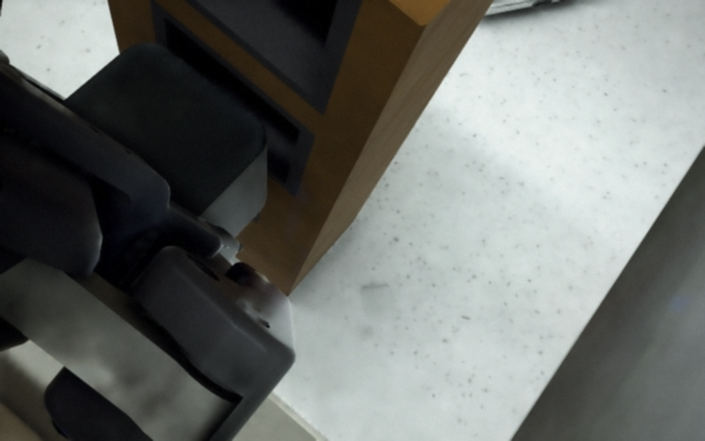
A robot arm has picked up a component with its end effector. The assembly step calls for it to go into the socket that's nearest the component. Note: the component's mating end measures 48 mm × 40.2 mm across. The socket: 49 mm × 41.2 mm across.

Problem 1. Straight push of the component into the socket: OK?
Not yet. Twist the component 5° clockwise, as seen from its tail end. Then slide it straight in.

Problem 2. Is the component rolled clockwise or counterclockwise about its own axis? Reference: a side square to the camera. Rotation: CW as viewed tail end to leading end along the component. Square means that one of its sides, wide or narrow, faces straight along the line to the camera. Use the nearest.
counterclockwise
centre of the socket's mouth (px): (229, 107)
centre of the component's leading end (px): (217, 117)
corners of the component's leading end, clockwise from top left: (158, 37), (270, 125), (268, 186), (175, 112)
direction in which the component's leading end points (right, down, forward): [0.62, -0.70, 0.36]
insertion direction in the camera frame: [0.62, -0.70, 0.35]
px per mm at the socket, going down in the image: 3.4
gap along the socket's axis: 5 mm
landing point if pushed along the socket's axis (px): (229, 106)
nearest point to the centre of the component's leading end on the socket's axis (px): (218, 118)
